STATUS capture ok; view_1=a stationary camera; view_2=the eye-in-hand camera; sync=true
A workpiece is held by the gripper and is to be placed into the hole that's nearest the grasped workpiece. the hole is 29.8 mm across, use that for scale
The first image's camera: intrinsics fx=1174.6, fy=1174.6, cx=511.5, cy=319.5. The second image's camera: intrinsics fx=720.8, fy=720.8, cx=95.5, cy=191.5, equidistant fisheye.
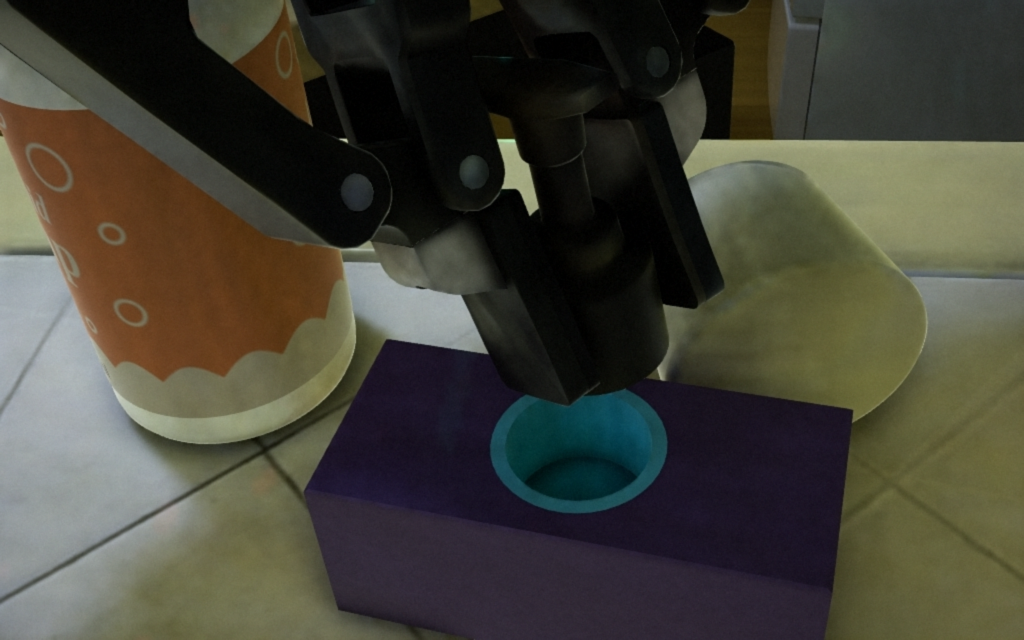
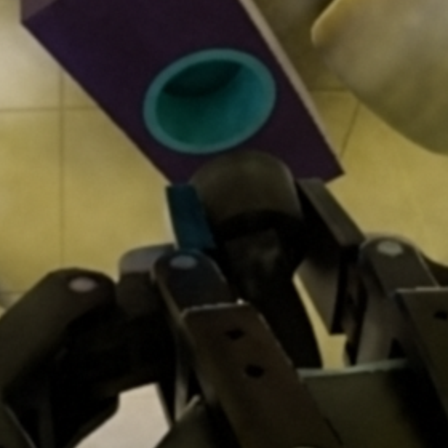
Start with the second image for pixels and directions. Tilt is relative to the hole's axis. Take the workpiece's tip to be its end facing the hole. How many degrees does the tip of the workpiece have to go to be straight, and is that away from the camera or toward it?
7°, toward the camera
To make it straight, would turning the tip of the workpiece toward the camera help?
Yes
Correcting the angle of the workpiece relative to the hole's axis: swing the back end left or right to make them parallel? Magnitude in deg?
Right, 1 degree
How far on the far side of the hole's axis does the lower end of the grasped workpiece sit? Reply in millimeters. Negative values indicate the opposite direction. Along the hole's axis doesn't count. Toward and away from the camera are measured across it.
5.0
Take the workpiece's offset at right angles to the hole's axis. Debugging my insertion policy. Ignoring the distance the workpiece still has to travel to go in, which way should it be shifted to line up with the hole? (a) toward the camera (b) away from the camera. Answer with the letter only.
a
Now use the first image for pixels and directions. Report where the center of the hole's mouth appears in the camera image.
(578,443)
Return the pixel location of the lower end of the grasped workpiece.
(597,348)
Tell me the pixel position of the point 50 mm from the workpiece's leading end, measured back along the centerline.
(552,109)
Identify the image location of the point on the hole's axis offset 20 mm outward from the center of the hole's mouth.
(574,371)
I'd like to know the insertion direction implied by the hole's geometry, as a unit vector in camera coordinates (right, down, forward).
[0.07, 0.75, 0.66]
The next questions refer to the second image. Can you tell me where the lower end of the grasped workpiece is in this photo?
(238,192)
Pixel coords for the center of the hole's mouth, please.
(210,104)
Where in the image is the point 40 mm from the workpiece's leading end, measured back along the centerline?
(272,319)
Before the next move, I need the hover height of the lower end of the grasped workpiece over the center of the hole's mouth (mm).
28.1 mm
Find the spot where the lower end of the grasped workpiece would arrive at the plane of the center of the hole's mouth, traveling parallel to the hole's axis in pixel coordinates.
(215,117)
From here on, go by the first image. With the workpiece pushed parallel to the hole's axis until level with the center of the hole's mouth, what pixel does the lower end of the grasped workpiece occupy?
(600,450)
